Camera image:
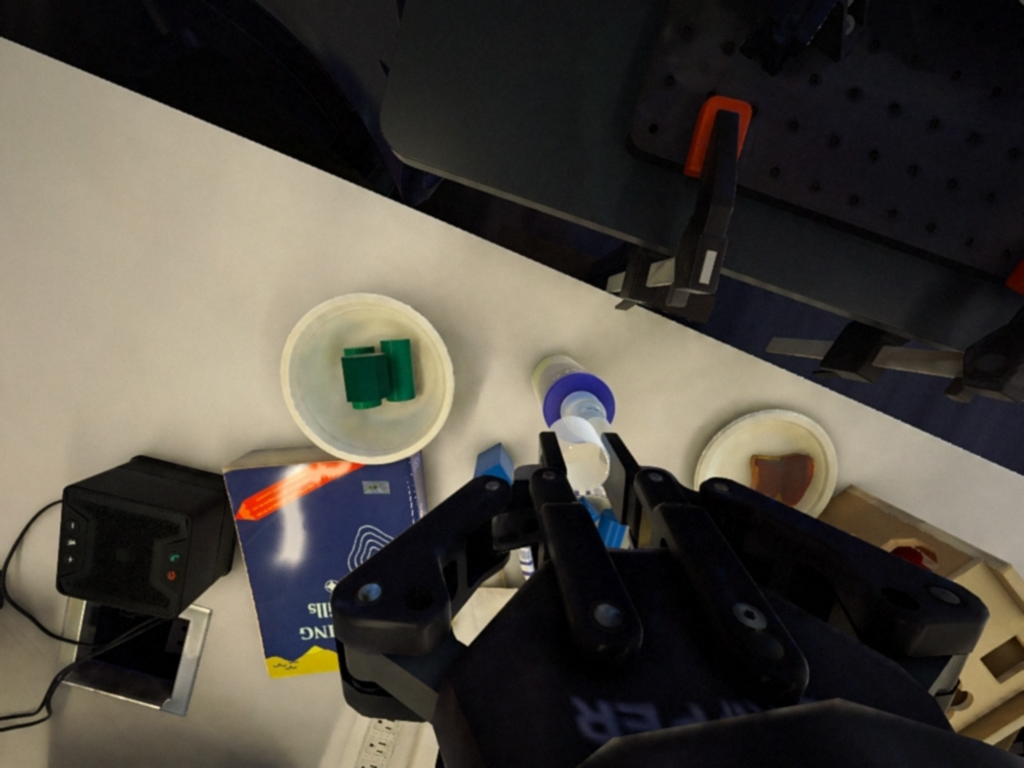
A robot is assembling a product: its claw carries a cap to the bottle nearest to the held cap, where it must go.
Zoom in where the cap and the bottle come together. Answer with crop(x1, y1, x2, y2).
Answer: crop(490, 360, 660, 530)
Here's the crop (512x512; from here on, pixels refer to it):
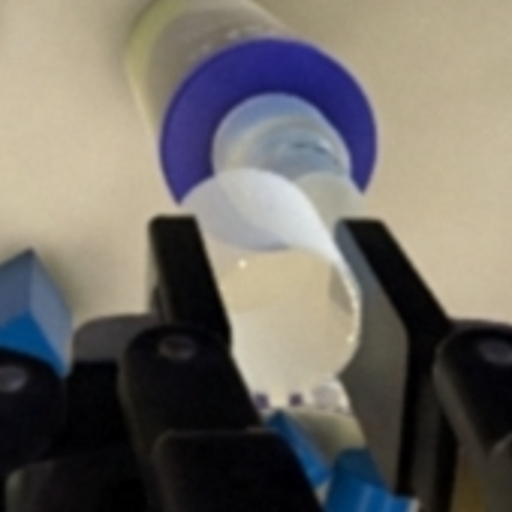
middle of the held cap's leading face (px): (244,244)
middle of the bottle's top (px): (320,215)
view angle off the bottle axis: 22 degrees
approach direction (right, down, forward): [-0.01, -0.18, 0.98]
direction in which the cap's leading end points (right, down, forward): [-0.02, -0.18, 0.98]
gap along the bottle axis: 35.8 mm
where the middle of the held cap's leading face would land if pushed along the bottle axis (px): (214,182)

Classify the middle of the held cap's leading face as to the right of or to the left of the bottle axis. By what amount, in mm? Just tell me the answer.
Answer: 20.4 mm left

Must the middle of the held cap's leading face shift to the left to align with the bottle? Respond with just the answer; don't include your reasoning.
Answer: no

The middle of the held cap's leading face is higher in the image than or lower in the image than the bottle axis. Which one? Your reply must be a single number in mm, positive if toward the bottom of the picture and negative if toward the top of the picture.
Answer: -6.5

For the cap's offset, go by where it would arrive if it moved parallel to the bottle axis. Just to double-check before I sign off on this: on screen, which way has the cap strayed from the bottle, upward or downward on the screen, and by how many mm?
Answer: Upward, 6.5 mm
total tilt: 0 degrees
